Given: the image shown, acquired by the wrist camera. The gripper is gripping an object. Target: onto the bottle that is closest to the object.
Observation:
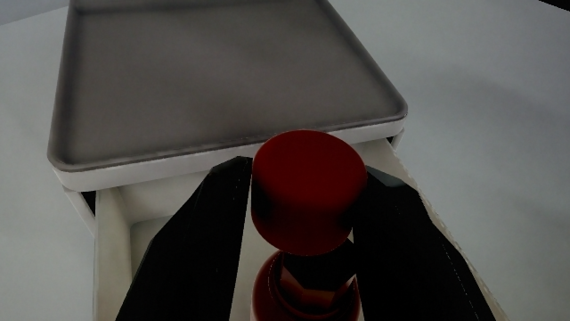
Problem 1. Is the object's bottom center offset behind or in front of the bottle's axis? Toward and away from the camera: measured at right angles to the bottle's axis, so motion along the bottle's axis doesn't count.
behind
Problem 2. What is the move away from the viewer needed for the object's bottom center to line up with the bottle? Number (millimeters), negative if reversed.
-3
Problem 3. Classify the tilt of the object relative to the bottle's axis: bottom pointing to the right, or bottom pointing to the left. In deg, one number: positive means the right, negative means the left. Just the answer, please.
+1
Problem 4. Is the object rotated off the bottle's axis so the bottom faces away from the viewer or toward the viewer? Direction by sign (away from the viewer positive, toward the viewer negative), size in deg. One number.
-5
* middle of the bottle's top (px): [320, 254]
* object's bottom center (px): [302, 211]
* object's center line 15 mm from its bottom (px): [308, 176]
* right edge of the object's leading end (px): [352, 225]
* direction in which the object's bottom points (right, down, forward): [-0.08, 0.72, 0.69]
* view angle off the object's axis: 39°
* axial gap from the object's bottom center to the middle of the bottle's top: 17 mm
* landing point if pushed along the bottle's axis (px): [296, 239]
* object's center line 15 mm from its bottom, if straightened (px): [308, 180]
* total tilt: 5°
